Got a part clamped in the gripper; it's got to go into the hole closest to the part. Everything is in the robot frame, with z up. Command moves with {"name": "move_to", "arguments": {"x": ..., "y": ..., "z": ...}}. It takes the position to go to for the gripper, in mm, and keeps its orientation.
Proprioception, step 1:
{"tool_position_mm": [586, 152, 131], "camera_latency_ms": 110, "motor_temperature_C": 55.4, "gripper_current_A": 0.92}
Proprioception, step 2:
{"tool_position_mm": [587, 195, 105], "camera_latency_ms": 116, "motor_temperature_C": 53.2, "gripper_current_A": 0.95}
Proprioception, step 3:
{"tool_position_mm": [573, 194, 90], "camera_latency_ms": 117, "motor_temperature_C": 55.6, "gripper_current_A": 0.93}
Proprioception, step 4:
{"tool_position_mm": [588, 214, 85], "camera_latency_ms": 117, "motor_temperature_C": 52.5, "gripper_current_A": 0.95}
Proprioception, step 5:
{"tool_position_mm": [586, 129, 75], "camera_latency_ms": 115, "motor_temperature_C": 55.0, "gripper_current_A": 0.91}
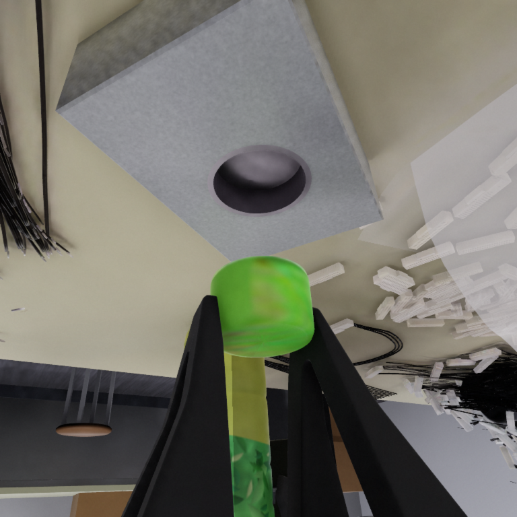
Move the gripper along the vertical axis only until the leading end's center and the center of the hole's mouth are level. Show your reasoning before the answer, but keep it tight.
Now at [586, 129, 75]
Move by [0, 0, -35]
x: 586 + 0 = 586
y: 129 + 0 = 129
z: 75 - 35 = 40
Answer: {"name": "move_to", "arguments": {"x": 586, "y": 129, "z": 40}}
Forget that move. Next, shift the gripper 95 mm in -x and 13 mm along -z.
{"name": "move_to", "arguments": {"x": 491, "y": 129, "z": 62}}
